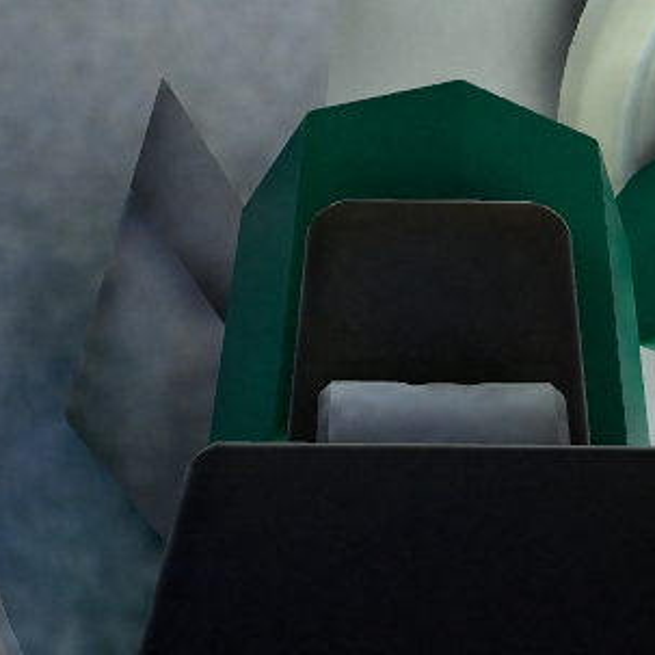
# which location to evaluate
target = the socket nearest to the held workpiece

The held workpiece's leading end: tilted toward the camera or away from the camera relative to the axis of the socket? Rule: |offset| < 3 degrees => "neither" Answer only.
toward
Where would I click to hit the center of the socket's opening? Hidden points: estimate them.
(212, 363)
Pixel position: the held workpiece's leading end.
(248, 405)
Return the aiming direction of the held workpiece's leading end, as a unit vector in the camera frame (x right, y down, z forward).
[-0.96, 0.20, 0.21]
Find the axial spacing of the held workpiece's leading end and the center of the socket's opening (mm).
3.1
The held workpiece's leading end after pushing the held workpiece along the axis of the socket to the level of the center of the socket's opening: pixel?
(219, 410)
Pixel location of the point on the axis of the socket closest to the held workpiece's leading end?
(240, 357)
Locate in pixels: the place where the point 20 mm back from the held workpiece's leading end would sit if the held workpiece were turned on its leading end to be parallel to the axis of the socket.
(439, 371)
